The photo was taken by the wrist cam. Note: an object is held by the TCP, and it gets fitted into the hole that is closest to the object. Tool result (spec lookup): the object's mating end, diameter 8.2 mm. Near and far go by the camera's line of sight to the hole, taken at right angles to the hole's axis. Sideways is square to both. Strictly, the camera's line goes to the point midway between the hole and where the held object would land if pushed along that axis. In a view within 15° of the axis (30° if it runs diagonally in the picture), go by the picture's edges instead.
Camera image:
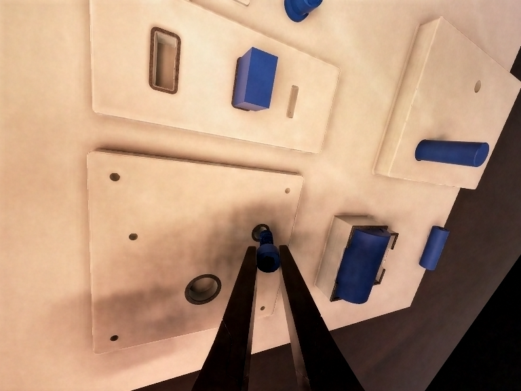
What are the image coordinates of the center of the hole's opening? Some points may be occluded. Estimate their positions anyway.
(260, 233)

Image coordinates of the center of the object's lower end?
(266, 235)

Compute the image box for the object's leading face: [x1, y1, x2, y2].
[259, 229, 272, 241]

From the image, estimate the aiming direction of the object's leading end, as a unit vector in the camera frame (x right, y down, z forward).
[-0.02, -0.31, 0.95]

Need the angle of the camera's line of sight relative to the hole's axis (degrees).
37°

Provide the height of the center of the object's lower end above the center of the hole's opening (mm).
2.1 mm

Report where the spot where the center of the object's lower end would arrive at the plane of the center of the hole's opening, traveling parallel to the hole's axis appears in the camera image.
(264, 234)

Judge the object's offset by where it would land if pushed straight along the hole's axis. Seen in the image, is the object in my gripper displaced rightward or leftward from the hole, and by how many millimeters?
Rightward, 1.4 mm

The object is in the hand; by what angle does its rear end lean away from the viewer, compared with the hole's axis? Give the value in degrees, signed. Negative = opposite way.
-14

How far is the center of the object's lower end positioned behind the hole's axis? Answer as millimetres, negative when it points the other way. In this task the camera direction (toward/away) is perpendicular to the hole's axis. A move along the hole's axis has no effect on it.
2.6

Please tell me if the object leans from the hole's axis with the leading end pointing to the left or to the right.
right

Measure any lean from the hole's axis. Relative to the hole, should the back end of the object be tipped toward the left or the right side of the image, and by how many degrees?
Toward the right side, 17 degrees
